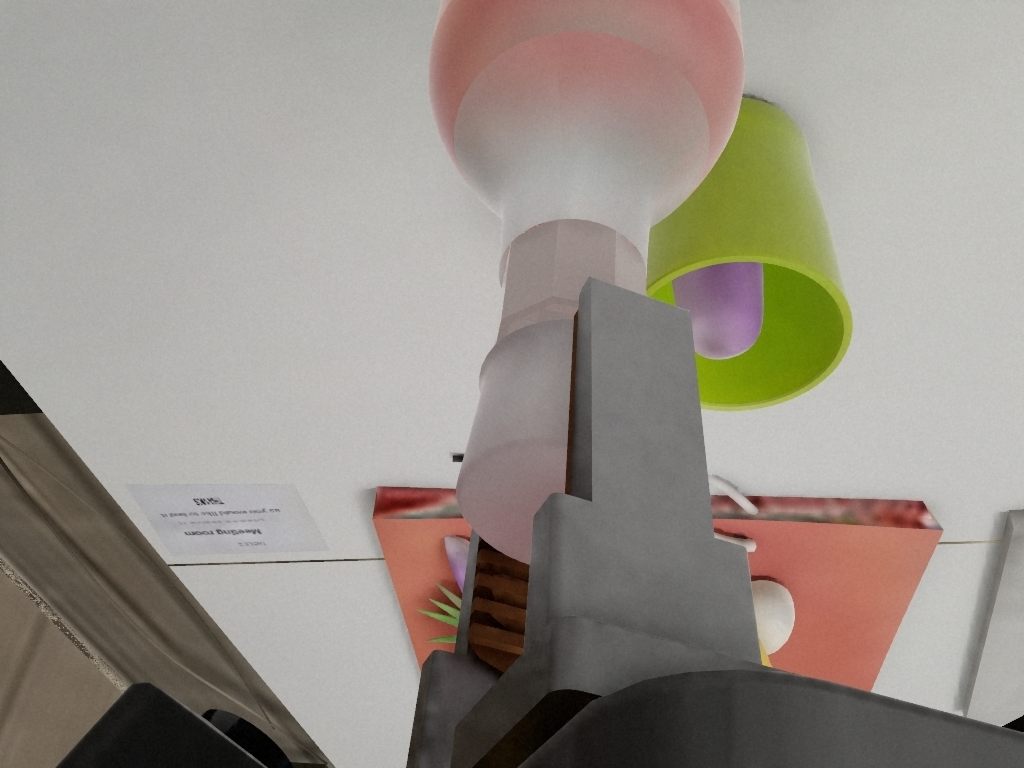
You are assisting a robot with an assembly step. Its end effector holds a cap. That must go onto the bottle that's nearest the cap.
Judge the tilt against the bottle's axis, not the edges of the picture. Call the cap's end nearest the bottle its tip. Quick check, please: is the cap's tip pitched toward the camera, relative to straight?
No
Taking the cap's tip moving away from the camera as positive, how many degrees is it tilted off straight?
2°
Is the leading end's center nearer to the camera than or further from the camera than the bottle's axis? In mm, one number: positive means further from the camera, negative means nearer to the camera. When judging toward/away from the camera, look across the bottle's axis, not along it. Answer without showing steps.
0
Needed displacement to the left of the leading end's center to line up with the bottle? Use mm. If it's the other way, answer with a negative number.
3
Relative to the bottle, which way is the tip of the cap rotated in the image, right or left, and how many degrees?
Right, 5 degrees
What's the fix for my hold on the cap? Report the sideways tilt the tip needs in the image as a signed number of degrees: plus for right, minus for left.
-5°
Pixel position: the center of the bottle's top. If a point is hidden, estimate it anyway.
x=567, y=352
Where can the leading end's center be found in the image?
x=581, y=396
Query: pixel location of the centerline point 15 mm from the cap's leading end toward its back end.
x=567, y=473
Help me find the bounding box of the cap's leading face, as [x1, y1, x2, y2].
[479, 319, 686, 463]
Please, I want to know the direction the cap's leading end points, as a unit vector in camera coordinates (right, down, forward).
[0.17, -0.71, 0.68]
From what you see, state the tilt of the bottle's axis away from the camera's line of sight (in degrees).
47°
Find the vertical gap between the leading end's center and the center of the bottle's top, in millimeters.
9 mm
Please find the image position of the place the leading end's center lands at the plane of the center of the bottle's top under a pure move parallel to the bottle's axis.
x=583, y=353
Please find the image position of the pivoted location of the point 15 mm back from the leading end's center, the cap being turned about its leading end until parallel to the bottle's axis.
x=576, y=476
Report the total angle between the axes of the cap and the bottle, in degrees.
6°
